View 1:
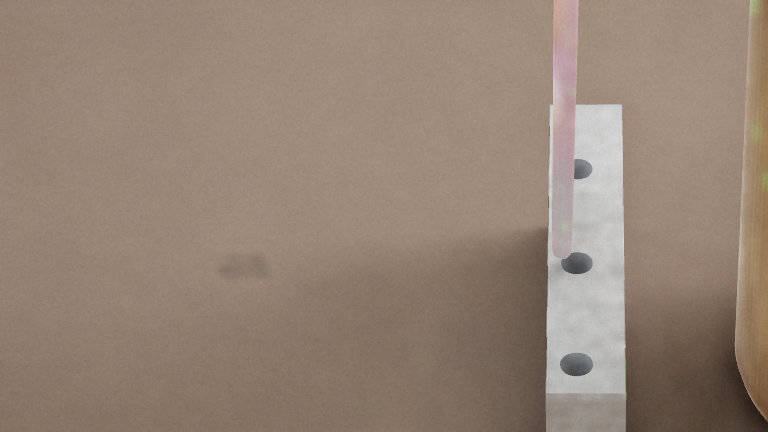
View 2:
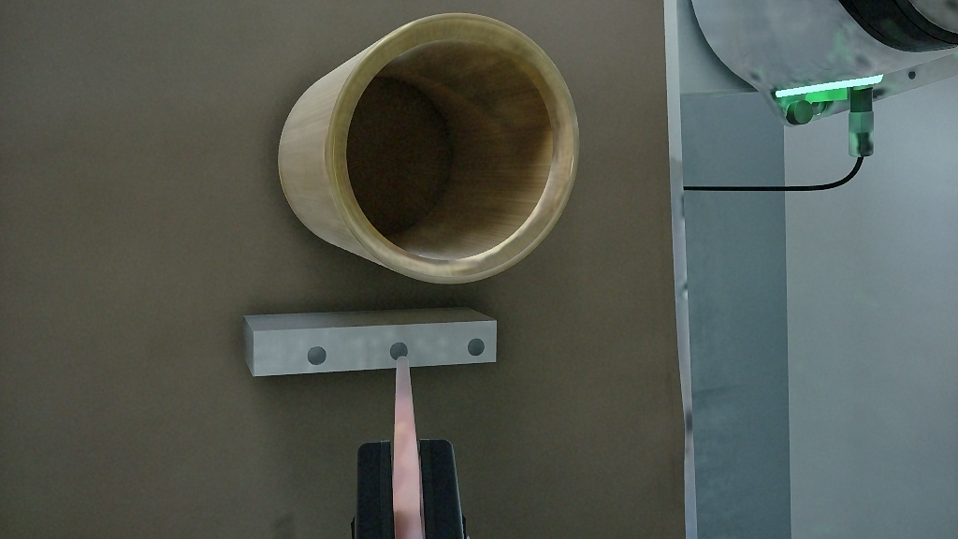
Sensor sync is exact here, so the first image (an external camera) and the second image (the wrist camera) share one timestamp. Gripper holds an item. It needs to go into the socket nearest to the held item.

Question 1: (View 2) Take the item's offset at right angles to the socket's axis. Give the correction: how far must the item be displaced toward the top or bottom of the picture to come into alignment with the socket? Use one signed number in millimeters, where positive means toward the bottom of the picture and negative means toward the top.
-4 mm
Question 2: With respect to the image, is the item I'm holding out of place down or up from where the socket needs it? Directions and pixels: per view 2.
down
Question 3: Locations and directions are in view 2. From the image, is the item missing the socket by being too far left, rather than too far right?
No
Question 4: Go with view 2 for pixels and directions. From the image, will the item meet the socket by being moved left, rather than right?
Yes
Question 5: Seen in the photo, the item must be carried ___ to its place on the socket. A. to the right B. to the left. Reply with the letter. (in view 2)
B
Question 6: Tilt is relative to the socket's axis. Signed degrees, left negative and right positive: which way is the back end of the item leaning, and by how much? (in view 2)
-14.0°
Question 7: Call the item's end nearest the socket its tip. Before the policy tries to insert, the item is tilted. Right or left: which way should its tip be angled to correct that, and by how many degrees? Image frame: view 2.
Left, 14.0 degrees
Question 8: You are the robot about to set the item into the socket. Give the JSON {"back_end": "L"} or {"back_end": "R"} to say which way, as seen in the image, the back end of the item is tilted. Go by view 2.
{"back_end": "L"}
